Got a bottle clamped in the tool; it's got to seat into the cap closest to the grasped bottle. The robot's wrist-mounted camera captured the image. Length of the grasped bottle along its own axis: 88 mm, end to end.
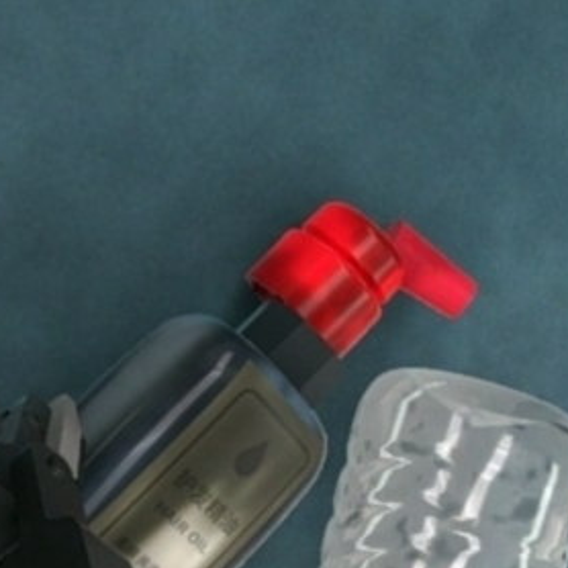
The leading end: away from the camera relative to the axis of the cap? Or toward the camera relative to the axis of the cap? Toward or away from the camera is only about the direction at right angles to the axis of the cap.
Toward

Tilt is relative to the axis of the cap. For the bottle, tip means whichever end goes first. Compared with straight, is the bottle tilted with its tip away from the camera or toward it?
It's tilted with its tip away from the camera.
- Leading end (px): [306, 336]
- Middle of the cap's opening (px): [290, 319]
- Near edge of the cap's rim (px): [295, 313]
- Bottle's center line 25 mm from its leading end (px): [230, 413]
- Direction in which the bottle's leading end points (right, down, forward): [0.70, -0.69, 0.20]
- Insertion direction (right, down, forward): [0.69, -0.71, 0.13]
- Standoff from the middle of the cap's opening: 1.9 mm
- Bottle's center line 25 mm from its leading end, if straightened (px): [231, 414]
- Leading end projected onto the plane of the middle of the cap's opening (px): [312, 330]
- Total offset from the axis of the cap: 13.5 mm
